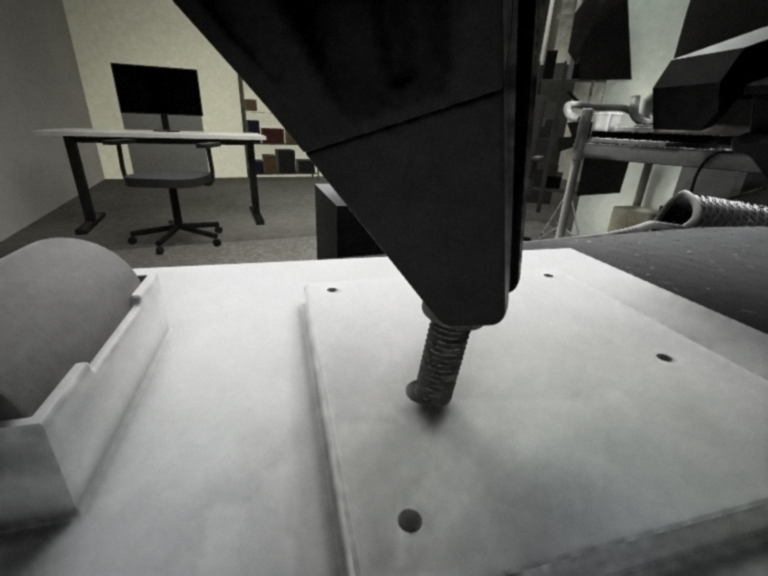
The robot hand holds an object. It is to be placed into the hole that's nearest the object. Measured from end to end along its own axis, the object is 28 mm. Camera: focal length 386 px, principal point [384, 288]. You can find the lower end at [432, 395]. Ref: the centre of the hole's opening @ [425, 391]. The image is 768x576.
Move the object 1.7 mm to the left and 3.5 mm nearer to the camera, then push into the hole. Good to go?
No. That move goes the wrong way. Swing the object's top 7° to the left, pivoting on its lower end. Move the object 1.7 mm to the left and 3.5 mm further from the camera. Then guide it straight in.
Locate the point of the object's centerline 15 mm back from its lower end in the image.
[447, 337]
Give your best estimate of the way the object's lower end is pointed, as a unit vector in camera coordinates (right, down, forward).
[-0.15, 0.90, 0.42]
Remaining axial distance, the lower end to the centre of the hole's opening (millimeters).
2.0 mm
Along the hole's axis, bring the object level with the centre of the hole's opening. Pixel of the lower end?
[431, 402]
